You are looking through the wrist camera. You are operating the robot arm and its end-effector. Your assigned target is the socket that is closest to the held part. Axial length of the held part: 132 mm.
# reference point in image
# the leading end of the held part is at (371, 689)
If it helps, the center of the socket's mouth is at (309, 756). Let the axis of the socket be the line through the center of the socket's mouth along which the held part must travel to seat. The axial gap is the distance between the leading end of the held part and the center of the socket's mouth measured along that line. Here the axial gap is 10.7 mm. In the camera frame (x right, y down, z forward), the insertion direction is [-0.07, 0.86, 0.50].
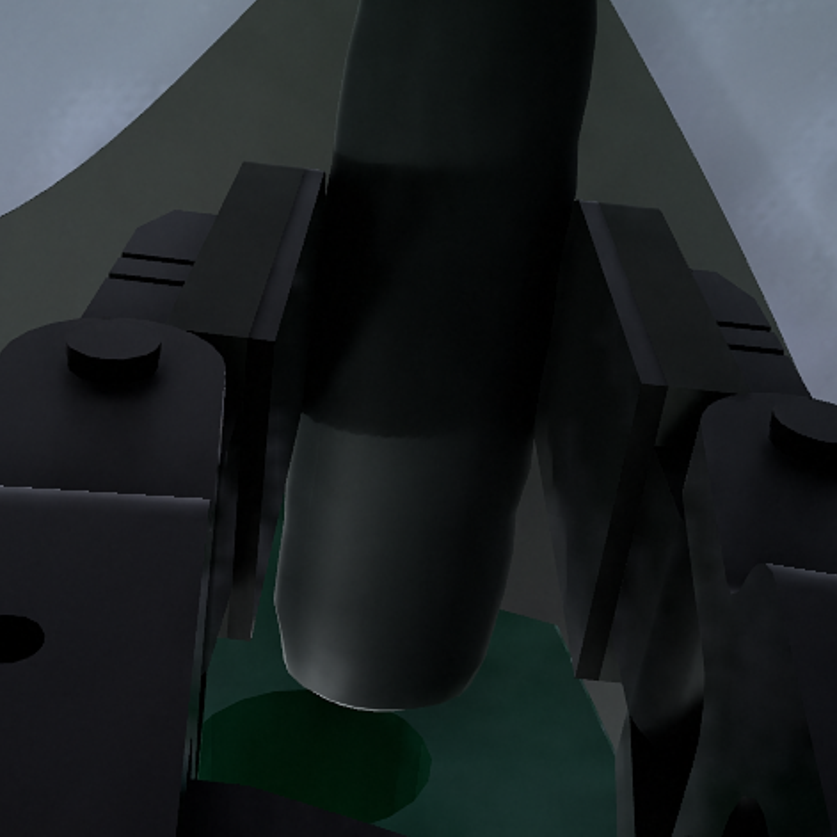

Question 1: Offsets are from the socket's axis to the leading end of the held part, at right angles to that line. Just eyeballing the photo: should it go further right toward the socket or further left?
It should go further left.
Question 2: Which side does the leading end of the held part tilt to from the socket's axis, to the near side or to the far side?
Near side
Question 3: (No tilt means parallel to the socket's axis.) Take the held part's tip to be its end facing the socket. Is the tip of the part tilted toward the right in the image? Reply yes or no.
no
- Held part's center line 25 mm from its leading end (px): (409, 473)
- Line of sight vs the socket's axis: 45°
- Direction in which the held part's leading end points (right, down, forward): [-0.13, 0.89, 0.43]
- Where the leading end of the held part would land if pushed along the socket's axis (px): (363, 767)
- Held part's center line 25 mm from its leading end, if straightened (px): (392, 482)
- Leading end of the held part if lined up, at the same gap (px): (315, 678)
